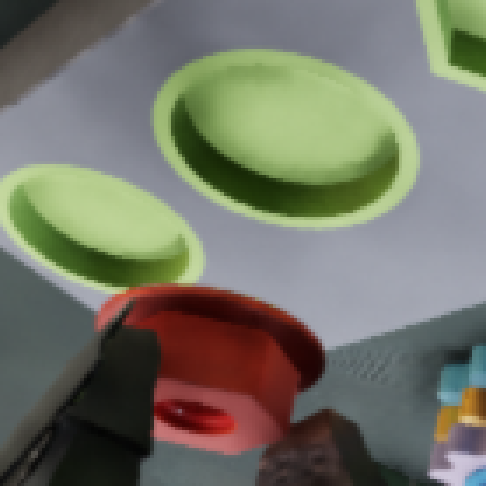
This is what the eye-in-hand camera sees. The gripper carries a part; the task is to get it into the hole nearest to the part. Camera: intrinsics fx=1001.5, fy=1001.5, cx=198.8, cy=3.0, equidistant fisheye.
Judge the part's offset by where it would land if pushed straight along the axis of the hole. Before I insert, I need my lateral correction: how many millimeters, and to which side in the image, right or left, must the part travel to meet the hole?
2.4 mm, right

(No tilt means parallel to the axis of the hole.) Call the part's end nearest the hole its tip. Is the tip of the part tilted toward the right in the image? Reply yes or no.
no

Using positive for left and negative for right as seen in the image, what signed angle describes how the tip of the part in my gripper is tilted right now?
4°

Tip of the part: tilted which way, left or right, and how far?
4° to the left

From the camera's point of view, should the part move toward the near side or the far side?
Toward the near side.

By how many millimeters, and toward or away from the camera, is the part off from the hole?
6.5 mm away from the camera.
